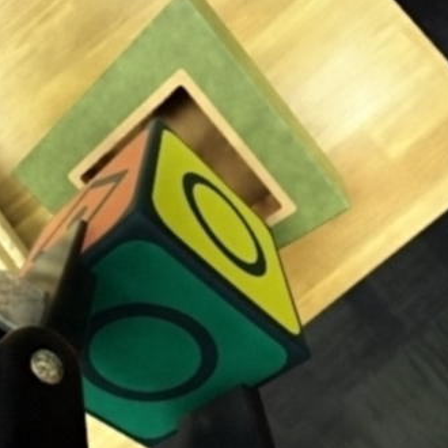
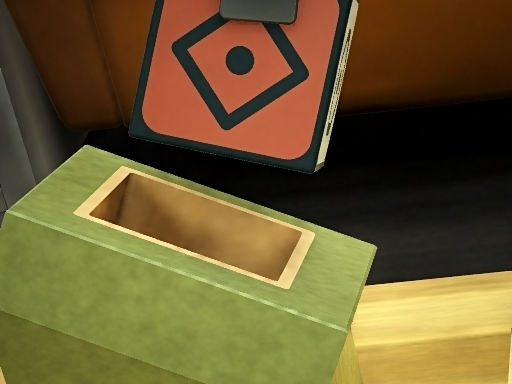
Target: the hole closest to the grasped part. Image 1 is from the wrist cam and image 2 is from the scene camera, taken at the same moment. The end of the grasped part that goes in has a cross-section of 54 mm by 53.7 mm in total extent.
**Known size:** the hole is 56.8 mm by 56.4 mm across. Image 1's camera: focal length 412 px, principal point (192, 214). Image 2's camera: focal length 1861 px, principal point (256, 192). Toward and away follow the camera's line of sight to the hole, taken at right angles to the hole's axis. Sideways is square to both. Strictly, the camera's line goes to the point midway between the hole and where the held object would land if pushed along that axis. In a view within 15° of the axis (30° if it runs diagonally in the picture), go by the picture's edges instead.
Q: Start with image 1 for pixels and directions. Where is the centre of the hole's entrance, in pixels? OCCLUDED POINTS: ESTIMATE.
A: (177, 192)
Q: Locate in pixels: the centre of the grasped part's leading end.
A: (159, 225)
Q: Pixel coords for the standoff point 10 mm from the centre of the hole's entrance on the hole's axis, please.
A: (170, 203)
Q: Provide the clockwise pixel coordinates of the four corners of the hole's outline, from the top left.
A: (78, 178), (180, 83), (283, 207), (174, 277)
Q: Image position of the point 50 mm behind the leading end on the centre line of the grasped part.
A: (147, 341)
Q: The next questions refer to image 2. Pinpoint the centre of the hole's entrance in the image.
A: (200, 223)
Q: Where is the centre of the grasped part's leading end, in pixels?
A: (229, 153)
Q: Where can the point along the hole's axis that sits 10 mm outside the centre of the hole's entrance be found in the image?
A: (210, 192)
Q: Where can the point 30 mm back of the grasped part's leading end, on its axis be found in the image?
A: (249, 52)
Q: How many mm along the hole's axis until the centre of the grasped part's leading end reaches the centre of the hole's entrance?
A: 23 mm
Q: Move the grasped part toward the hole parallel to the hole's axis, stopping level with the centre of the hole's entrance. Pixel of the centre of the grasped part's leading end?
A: (206, 224)
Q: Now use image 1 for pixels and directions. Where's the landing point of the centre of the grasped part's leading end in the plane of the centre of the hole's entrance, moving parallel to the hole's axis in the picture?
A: (176, 197)
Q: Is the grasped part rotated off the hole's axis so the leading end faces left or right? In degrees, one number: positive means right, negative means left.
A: -13
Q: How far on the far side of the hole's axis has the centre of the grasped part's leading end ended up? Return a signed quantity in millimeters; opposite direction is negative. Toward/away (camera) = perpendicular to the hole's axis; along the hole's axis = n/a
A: 2
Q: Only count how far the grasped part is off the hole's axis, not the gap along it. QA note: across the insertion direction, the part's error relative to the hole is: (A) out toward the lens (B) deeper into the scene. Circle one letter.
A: B
